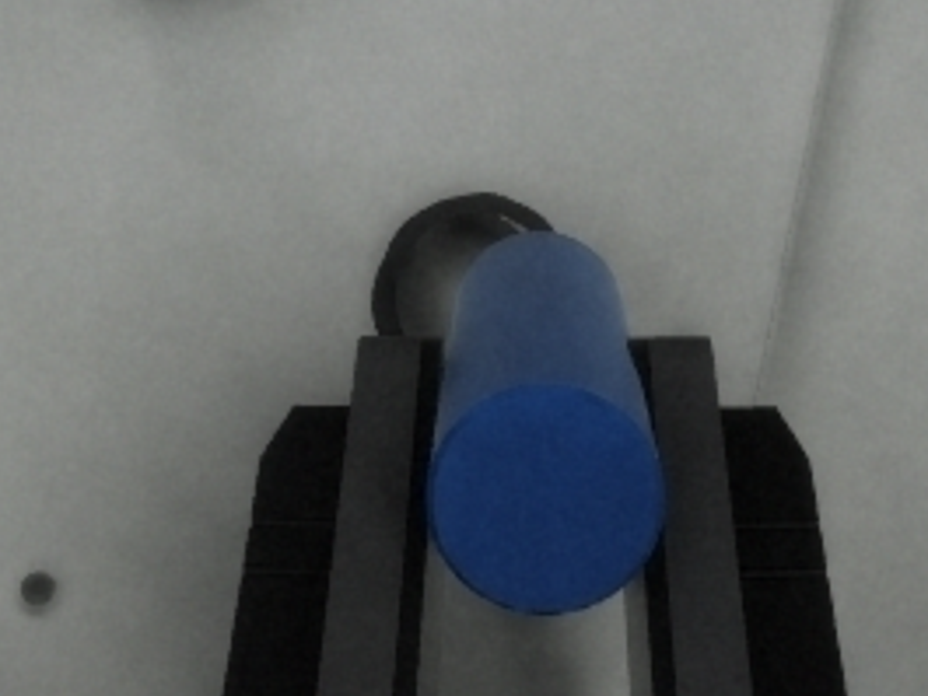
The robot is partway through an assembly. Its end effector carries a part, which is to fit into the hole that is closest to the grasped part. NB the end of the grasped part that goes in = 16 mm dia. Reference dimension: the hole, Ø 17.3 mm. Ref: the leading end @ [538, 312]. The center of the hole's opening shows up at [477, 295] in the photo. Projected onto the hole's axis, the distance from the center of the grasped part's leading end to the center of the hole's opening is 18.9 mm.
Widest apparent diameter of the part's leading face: 168 px
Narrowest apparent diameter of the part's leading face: 163 px
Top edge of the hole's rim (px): [477, 211]
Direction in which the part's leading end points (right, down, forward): [0.00, -0.12, 0.99]
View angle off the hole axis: 13.3 deg
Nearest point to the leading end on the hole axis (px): [518, 316]
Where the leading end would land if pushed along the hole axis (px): [496, 291]

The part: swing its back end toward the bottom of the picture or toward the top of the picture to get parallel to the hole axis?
Up

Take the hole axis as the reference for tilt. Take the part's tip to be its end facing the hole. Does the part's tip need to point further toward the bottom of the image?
Yes

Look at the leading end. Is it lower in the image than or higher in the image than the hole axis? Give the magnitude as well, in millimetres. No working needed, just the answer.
Higher, 0.3 mm

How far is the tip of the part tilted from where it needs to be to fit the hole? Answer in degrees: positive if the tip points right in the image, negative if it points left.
+13.5°

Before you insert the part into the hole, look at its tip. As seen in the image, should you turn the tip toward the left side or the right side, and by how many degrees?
The left side, 13.5 degrees
